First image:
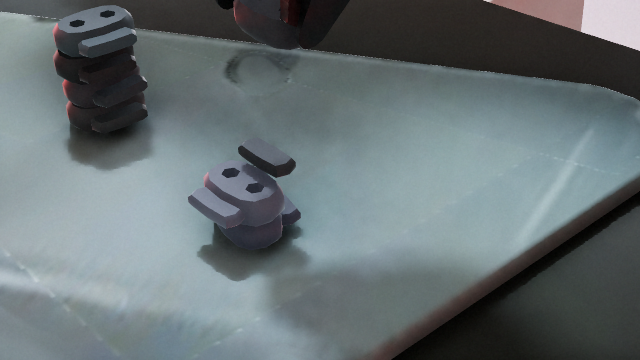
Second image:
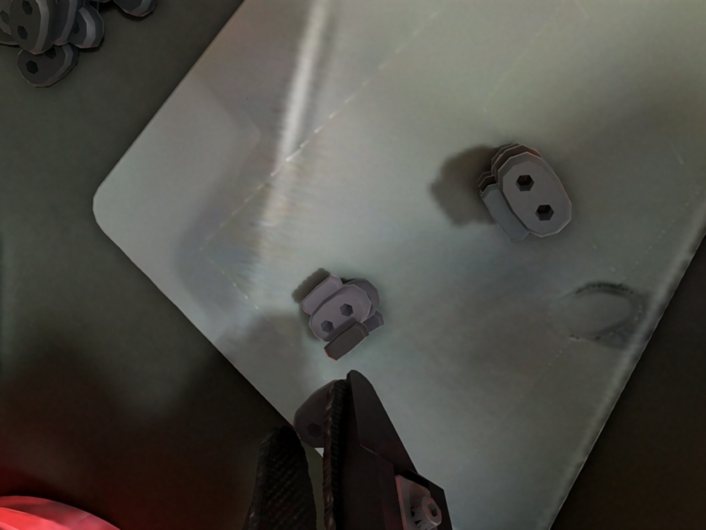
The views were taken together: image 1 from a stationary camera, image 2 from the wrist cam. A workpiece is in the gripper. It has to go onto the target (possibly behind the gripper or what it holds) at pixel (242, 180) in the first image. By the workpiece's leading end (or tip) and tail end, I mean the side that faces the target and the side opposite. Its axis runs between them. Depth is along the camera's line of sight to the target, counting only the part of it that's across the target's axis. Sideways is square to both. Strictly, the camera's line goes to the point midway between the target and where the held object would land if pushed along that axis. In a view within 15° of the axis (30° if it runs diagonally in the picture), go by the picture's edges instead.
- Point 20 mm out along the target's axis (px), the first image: (236, 107)
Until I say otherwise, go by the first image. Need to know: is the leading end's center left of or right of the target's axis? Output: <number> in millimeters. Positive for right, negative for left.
10
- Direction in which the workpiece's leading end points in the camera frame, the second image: [0.26, -0.32, 0.91]
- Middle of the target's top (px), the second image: (337, 318)
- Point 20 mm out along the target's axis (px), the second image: (318, 346)
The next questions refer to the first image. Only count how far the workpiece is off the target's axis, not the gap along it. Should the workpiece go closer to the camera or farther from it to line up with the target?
Closer
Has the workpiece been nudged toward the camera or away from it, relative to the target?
Away from it
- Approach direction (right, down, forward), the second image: [0.24, -0.31, 0.92]
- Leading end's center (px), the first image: (277, 31)
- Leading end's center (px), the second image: (334, 406)
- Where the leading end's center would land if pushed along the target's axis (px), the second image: (363, 348)
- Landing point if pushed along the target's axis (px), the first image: (284, 159)
